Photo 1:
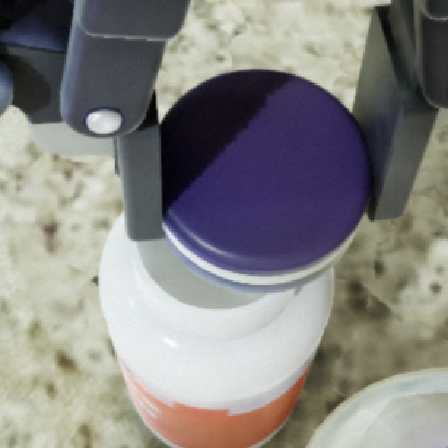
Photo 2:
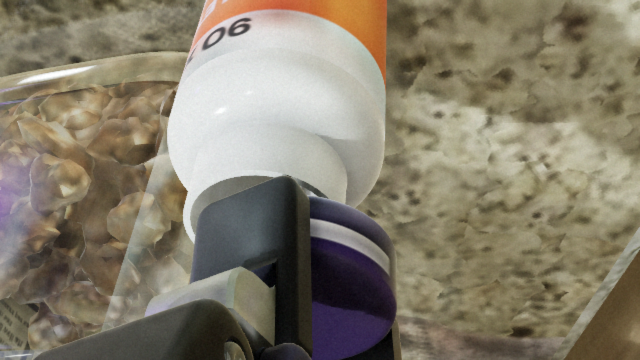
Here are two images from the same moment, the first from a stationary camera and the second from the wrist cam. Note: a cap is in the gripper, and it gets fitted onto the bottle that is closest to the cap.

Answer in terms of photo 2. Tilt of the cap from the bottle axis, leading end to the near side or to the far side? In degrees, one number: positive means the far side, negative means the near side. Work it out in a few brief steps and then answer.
If it were straight, the cap would be seen about 52° from end-on
It's seen about 53° from end-on
Its rear end leans 53 - 52 = 1° to the far side, so its leading end points to the near side
=> -1
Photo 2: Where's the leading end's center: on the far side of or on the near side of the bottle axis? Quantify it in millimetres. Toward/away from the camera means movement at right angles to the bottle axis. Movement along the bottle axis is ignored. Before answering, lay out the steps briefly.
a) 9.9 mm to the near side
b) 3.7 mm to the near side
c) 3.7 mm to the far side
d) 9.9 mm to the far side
Photo 2: leading end at (302, 255), bottle at (263, 226)
Photo 1: leading end at (256, 194), bottle at (217, 230)
Let g be the gap along the axis, d the offset away from photo 2's camera, and s the offset to the right in photo 2
s ≈ 9.0 mm
In photo 2 it looks 4.8 mm out along the axis: 0.76 g + 0.64 d - 0.02 s = 4.8
In photo 1 it looks 7.4 mm across the axis (right is positive): 0.9 d + 0.45 s = 7.4
Solving: g = 3.4 mm, d = 3.7 mm
=> c
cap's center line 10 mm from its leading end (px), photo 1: (260, 171)
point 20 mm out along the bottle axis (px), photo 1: (218, 185)
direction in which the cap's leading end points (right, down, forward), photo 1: [-0.02, 0.51, 0.86]
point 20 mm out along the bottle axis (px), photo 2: (250, 305)
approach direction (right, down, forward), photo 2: [0.07, -0.71, 0.70]
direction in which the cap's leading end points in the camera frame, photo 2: [0.07, -0.73, 0.68]
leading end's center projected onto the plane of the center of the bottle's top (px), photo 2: (303, 243)
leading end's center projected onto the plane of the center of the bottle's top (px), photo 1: (255, 201)
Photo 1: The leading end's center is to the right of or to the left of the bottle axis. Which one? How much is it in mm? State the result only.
7.0 mm right
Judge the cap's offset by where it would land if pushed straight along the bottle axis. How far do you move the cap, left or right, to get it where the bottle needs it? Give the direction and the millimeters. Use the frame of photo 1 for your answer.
7.0 mm left
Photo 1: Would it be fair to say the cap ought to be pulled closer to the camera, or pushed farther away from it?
pulled
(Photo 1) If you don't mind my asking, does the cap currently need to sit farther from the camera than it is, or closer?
closer
